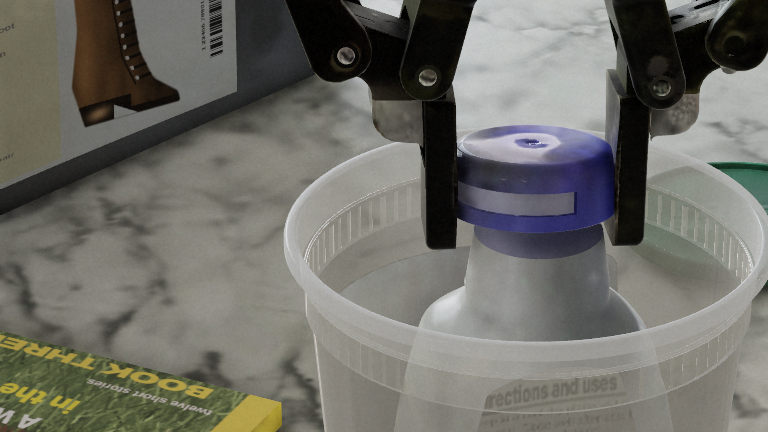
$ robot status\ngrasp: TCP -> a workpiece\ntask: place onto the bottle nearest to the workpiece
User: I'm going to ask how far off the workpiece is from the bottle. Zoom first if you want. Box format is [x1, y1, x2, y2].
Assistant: [410, 90, 660, 340]
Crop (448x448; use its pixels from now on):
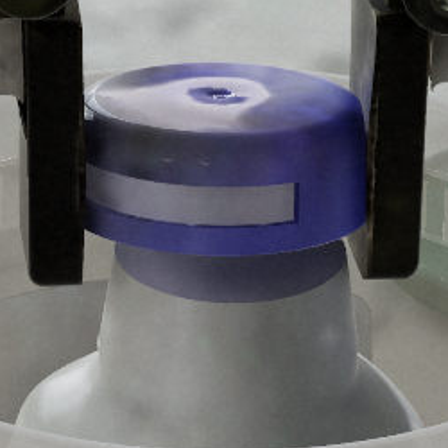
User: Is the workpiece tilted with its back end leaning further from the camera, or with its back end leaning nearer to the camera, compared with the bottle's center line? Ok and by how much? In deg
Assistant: 9 degrees further
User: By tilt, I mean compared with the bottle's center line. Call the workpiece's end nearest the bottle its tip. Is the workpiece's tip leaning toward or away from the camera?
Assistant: It's leaning toward the camera.
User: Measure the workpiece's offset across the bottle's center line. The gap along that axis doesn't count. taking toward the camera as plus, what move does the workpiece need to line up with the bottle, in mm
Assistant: +5 mm
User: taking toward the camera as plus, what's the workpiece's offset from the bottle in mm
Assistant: -5 mm
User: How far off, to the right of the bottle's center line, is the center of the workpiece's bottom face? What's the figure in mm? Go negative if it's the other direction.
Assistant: -2
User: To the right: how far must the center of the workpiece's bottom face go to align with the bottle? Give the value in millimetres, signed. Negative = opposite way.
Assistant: 2
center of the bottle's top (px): (230, 249)
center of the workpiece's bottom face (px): (217, 209)
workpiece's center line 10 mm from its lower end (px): (218, 136)
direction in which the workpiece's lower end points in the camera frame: [0.00, 0.95, 0.31]
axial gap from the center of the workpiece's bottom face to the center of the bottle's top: 4 mm
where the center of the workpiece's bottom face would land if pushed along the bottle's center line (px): (216, 233)
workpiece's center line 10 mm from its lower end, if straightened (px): (218, 140)
